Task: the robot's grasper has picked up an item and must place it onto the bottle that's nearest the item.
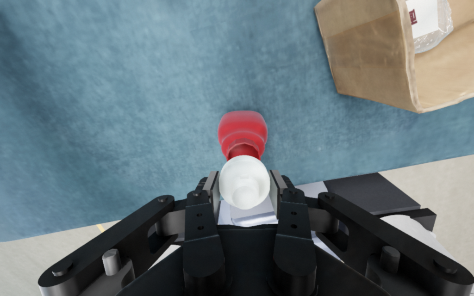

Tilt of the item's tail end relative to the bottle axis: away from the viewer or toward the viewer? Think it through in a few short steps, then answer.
If it were straight, the item would be seen about 32° from end-on
It's seen about 22° from end-on
Its tail end leans 32 - 22 = 10° toward the viewer, so its leading end points away from the viewer
=> toward
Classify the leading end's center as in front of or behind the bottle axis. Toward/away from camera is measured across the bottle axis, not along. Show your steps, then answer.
Leading end at [244, 178], bottle at [243, 158]
Gap along the axis ≈ 34.2 mm
Pushed straight on, it lands at [243, 160]
Its miss has a component of 1.8 px away from the viewer
Scale that way ≈ 0.87 px/mm
Offset = 1.8 / 0.87 = 2.1 mm
=> behind
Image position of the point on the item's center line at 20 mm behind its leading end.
[244, 188]
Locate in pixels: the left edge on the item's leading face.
[220, 178]
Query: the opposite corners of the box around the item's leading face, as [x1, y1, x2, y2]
[220, 155, 267, 199]
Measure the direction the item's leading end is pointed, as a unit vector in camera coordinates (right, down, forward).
[0.02, -0.23, 0.97]
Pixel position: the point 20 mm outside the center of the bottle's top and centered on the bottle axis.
[243, 167]
